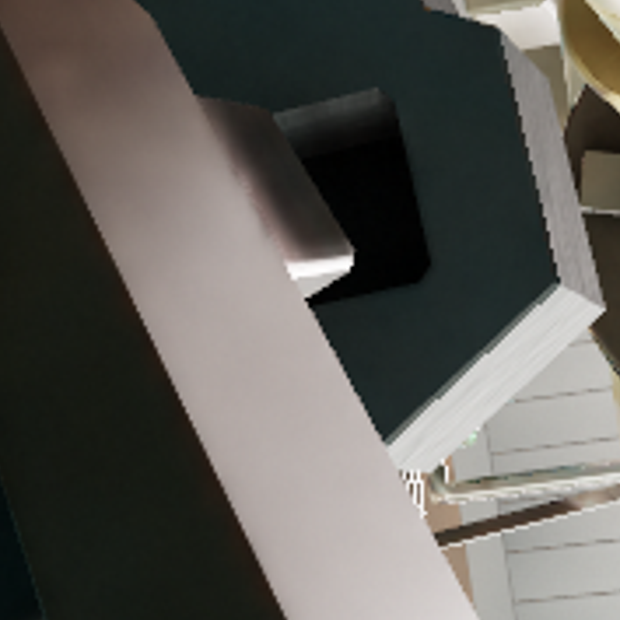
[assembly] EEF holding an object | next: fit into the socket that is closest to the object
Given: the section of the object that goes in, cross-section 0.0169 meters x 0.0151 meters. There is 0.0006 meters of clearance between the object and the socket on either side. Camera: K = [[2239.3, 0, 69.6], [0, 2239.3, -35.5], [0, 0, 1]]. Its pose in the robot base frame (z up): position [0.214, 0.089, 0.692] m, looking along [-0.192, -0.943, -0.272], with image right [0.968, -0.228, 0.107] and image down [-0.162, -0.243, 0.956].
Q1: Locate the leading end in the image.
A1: (226, 235)
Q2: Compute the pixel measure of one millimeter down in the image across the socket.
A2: 12.2
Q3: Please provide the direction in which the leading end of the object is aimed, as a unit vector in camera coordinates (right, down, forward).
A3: [0.31, 0.10, 0.95]
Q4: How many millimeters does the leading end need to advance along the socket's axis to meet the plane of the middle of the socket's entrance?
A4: 7.5 mm
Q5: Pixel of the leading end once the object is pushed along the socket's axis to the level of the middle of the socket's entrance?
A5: (253, 245)
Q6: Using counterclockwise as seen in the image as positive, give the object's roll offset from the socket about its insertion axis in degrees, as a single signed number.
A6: 18.3
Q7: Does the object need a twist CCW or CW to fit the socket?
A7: It needs an 18.3° twist CW.
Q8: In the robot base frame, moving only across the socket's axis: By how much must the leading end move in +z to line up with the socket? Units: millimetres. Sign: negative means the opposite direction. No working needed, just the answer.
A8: -2.5
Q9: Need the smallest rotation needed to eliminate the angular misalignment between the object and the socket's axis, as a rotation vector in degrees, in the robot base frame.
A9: [-7, -1, 2]
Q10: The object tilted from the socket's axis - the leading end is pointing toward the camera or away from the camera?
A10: away
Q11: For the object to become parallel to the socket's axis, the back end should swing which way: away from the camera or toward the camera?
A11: away
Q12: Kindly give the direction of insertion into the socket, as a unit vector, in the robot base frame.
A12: [0.13, -0.99, 0.00]
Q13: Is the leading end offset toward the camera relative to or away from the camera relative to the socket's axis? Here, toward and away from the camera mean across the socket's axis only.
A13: away
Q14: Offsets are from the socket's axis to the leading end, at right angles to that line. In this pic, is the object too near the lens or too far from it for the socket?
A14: Too far
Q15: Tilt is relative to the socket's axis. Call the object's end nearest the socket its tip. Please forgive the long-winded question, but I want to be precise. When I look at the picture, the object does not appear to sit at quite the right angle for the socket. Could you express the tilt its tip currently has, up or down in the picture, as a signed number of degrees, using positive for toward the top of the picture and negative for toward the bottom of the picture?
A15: +5.2°
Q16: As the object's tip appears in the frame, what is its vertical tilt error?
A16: Tip tilted up
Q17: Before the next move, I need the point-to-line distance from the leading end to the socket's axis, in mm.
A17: 5.5
